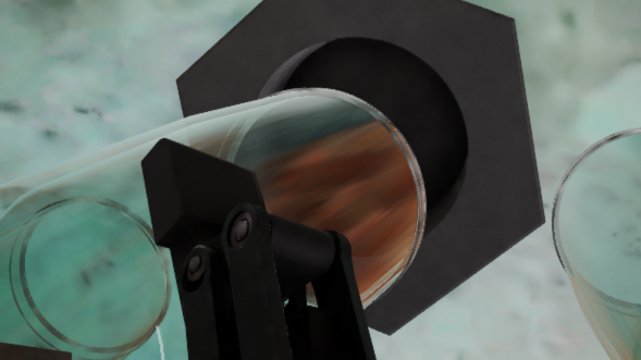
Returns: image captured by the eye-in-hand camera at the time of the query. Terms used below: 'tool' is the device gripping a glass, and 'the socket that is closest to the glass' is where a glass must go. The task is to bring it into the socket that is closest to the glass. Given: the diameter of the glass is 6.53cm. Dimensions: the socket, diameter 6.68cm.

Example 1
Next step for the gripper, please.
Swing the glass's back end 13° to the right, pivoting on its leading end. Move the glass 8.4 mm to the right and 12.8 mm toward the top of the picture. Then guide it straight in.
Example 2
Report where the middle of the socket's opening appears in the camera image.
(355, 149)
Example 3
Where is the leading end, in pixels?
(320, 197)
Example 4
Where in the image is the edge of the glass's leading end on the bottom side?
(320, 303)
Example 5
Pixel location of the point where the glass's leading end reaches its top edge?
(321, 87)
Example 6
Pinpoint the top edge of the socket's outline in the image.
(355, 37)
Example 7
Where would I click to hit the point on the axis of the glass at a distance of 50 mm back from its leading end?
(229, 244)
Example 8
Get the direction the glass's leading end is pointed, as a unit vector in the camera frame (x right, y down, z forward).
[0.39, -0.13, 0.91]
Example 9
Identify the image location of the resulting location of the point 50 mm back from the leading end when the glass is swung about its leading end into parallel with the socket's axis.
(275, 253)
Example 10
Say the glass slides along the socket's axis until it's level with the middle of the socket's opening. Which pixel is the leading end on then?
(327, 189)
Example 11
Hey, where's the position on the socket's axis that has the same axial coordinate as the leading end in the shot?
(349, 155)
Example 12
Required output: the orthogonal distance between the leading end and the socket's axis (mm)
15.3 mm
